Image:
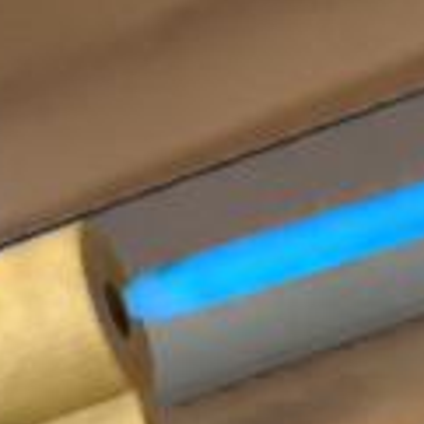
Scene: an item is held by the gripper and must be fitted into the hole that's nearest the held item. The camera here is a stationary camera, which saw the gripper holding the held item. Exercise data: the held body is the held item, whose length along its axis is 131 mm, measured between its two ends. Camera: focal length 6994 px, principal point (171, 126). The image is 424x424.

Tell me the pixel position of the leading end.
(125, 303)
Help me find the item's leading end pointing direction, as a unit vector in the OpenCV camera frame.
[-0.95, 0.31, 0.10]
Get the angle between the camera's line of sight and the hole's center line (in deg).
77°
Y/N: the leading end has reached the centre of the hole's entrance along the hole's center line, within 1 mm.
yes
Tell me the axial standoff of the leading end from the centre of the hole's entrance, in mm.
0.7 mm
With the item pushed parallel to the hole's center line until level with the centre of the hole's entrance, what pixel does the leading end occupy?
(119, 305)
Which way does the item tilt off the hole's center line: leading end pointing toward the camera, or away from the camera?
toward
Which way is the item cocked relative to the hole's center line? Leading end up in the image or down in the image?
up
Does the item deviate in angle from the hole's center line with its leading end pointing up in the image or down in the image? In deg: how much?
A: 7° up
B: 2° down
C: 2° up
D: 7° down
C
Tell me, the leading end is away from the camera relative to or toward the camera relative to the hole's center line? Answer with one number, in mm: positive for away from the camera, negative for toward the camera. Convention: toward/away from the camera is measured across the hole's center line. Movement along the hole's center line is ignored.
1.9
